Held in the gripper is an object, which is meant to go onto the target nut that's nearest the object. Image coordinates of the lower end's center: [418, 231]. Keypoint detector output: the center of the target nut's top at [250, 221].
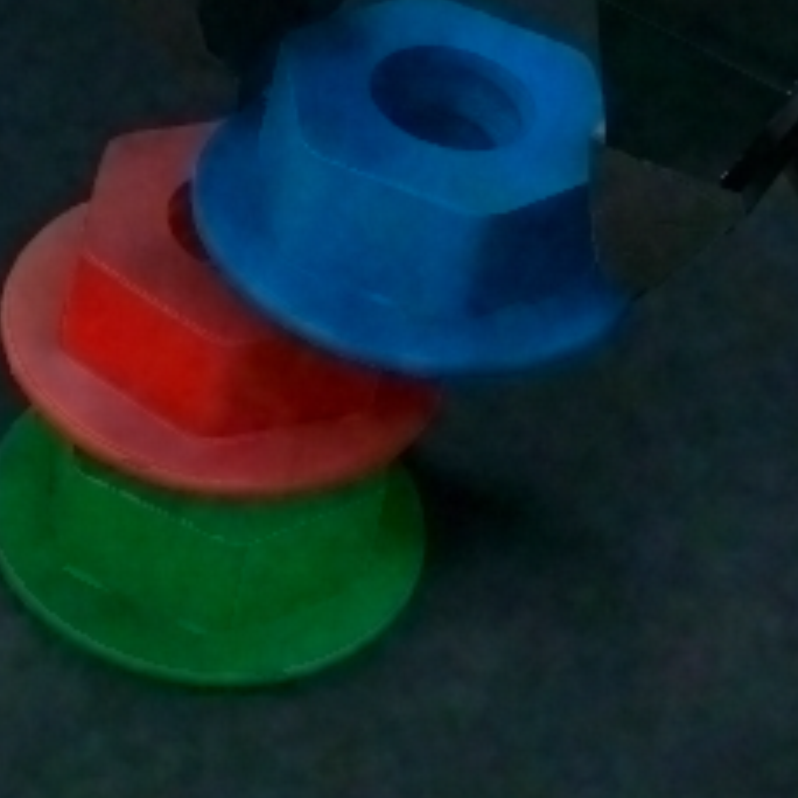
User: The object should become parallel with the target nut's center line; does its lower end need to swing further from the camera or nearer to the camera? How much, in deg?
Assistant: further, 4°
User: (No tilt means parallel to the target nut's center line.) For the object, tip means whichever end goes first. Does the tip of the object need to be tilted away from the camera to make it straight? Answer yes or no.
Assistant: yes
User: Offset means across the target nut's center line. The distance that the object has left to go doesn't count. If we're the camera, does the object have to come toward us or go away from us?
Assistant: away from us
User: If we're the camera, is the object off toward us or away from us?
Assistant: toward us
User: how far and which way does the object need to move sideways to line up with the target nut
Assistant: 12.5 mm left
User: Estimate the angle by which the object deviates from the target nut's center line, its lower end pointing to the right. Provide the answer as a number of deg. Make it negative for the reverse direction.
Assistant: 0
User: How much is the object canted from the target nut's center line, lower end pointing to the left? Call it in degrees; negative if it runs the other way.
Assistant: 0
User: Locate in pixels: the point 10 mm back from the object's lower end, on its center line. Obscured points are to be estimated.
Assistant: [445, 127]
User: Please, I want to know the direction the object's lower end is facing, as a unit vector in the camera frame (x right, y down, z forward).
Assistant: [-0.26, 0.78, 0.58]
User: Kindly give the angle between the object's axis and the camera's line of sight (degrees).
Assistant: 52°
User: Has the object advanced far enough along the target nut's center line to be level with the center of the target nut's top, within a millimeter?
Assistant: no
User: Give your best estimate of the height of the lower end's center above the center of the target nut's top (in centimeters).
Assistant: 0.41 cm
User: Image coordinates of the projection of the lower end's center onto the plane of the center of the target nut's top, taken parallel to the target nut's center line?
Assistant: [409, 271]
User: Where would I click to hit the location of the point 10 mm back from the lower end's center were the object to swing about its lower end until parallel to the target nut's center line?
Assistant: [443, 132]
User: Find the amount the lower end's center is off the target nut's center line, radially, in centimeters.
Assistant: 1.26 cm
